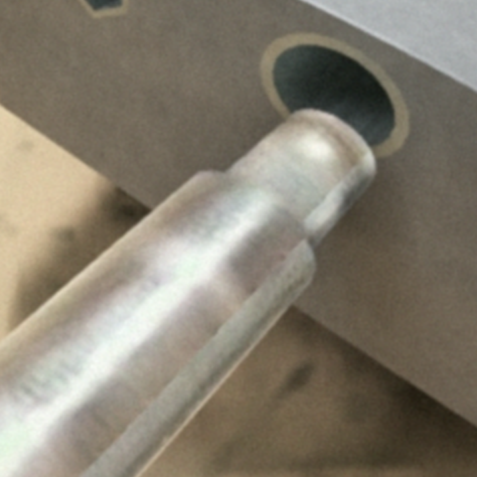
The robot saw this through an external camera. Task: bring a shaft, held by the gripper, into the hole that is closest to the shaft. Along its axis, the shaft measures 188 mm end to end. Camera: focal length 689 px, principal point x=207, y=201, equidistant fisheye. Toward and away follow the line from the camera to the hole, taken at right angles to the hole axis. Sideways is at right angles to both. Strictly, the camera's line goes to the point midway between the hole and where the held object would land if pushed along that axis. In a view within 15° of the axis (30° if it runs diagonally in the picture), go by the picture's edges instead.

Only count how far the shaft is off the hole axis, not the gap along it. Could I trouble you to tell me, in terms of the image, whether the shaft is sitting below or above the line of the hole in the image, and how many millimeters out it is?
Below, 4.3 mm
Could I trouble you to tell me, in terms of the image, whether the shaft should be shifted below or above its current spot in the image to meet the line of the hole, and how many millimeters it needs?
Above, 4.3 mm
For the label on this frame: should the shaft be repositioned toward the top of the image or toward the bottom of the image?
Top
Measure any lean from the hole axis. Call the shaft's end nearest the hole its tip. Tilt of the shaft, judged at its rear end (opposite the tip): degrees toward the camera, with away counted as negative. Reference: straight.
-2°
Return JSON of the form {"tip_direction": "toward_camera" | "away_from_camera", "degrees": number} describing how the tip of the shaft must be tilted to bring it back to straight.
{"tip_direction": "away_from_camera", "degrees": 2}
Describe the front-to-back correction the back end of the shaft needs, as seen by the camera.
Leaning toward the camera
